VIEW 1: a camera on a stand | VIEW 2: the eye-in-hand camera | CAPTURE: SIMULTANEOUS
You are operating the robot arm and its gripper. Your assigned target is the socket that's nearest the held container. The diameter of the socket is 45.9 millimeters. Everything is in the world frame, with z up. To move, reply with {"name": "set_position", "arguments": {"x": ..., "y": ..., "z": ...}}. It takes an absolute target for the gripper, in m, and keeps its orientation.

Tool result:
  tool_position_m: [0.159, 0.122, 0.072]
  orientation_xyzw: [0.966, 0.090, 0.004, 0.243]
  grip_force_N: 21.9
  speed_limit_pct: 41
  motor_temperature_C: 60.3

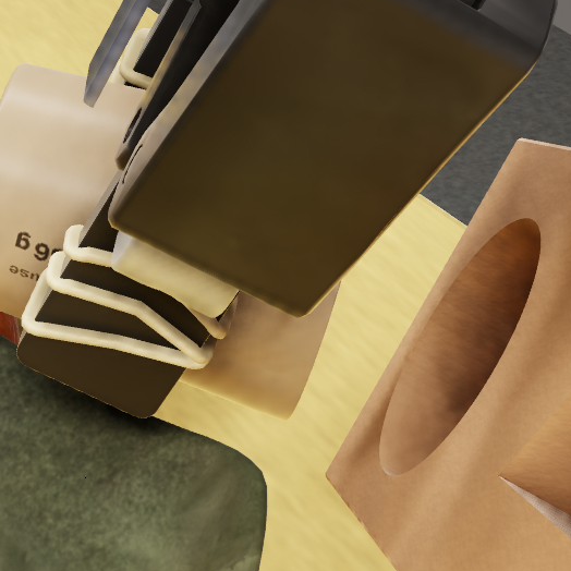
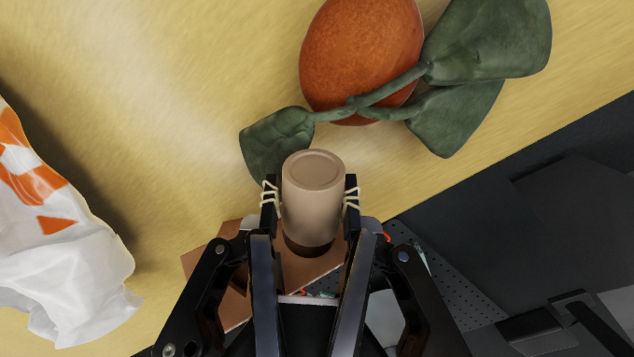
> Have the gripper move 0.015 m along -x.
{"name": "set_position", "arguments": {"x": 0.144, "y": 0.122, "z": 0.072}}

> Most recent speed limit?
41%
